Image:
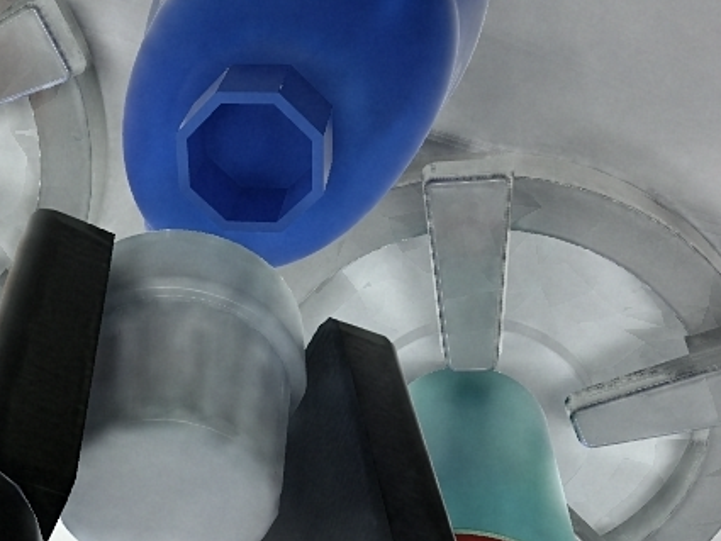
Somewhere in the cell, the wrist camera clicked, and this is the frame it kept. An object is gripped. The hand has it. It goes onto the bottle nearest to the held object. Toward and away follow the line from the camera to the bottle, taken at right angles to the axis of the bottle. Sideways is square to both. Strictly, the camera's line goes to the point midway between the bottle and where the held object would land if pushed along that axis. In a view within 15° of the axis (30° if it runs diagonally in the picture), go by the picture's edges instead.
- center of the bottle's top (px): (248, 163)
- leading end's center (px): (177, 333)
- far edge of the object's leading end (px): (138, 420)
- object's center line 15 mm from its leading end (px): (170, 434)
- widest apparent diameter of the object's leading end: 249 px
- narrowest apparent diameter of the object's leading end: 198 px
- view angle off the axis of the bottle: 23 degrees
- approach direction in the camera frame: [0.21, -0.51, 0.84]
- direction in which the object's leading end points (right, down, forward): [0.04, -0.61, 0.79]
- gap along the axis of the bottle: 35.7 mm
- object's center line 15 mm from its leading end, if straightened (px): (141, 417)
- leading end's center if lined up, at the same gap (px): (188, 299)
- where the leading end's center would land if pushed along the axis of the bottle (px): (239, 193)
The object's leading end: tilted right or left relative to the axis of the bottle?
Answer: left
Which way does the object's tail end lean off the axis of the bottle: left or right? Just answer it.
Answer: right
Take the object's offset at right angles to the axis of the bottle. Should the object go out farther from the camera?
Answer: No
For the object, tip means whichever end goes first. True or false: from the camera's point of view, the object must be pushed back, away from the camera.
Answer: False
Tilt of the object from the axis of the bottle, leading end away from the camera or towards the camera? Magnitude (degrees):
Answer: 3 degrees towards
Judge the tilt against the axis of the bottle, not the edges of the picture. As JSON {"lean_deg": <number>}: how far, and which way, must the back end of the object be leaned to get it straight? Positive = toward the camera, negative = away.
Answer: {"lean_deg": 3}
